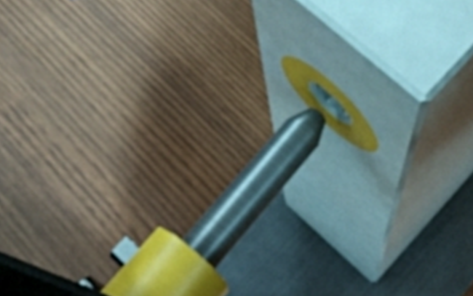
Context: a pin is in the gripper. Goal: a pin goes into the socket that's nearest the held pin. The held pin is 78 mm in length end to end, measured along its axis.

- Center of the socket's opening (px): (328, 103)
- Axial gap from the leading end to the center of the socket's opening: 0.29 cm
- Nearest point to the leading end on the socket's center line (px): (318, 114)
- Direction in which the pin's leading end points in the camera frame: [0.62, -0.69, 0.37]
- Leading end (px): (318, 114)
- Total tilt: 5 degrees
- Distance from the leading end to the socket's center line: 0.02 cm
